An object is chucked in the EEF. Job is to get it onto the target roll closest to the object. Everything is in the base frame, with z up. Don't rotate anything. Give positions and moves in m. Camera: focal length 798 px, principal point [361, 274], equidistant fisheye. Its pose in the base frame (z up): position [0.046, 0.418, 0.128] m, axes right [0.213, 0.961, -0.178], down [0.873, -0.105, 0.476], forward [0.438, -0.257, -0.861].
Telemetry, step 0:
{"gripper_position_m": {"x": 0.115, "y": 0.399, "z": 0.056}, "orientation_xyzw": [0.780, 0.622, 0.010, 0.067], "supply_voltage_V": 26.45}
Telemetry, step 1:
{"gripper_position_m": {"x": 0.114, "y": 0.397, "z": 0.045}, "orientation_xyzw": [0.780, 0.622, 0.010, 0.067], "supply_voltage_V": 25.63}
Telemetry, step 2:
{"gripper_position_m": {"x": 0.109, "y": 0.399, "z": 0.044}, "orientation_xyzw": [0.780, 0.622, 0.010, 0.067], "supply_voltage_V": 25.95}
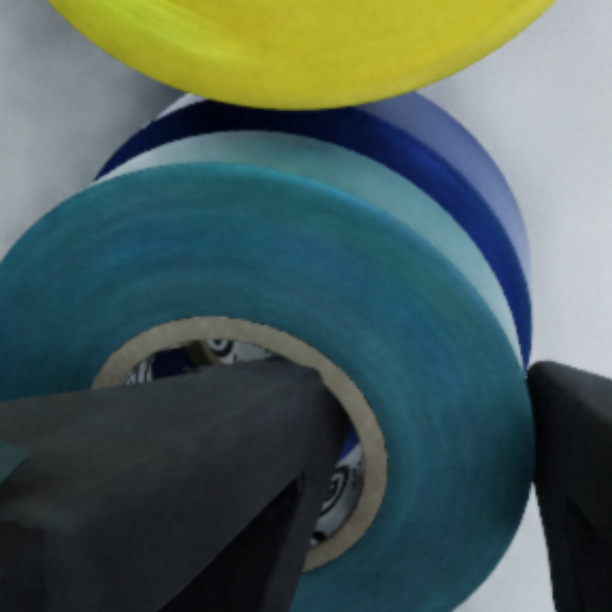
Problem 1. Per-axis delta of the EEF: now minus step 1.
{"x": -0.005, "y": 0.002, "z": -0.001}
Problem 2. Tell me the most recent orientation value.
[0.780, 0.622, 0.010, 0.067]
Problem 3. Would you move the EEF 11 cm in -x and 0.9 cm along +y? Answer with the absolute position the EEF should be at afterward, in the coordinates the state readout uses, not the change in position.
{"x": -0.001, "y": 0.408, "z": 0.044}
